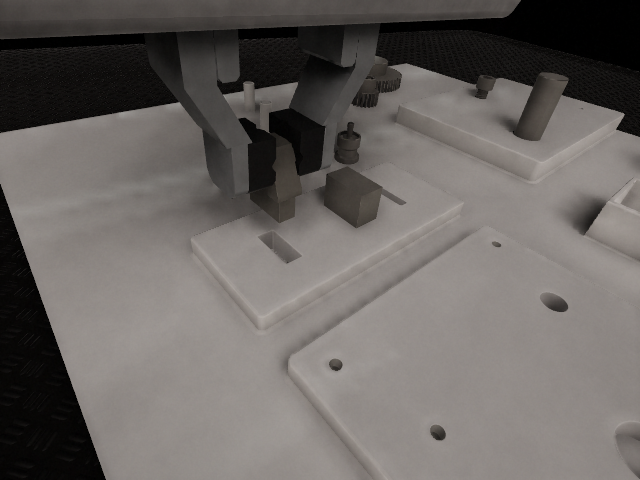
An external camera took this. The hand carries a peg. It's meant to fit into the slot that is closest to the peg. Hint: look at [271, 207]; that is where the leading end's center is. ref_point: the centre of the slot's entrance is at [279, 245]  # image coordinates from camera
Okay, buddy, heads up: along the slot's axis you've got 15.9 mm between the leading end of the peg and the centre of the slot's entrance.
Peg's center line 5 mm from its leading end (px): [271, 195]
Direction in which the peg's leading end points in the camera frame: [-0.08, 0.77, 0.63]
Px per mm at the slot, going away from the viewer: 1.7
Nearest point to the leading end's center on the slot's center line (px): [279, 211]
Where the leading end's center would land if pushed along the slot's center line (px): [272, 241]
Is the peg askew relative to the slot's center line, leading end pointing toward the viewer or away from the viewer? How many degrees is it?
0 degrees
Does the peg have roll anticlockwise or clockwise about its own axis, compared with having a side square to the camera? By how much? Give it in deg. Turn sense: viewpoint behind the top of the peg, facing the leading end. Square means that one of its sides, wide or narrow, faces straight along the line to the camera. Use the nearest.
35 degrees anticlockwise
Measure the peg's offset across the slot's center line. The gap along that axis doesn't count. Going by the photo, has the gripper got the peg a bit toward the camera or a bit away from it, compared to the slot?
A bit away from the camera, 2.5 mm.
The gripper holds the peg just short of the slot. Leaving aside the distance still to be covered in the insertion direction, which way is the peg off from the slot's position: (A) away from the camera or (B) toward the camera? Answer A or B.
A
